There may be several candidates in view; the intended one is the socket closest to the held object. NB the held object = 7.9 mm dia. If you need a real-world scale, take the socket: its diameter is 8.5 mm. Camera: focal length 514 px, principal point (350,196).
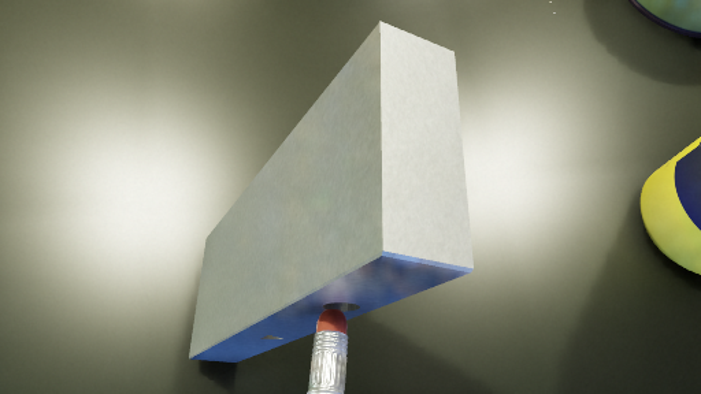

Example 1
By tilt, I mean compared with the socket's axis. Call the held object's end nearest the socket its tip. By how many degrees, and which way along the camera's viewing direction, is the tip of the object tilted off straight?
11.3° away from the camera
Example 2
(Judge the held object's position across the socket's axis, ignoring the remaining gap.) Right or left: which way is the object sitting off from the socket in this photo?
left
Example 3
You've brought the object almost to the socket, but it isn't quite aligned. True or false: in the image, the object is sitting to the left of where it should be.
True
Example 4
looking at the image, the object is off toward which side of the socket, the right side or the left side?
the left side
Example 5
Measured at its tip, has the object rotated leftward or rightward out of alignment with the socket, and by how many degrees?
Rightward, 3.0°
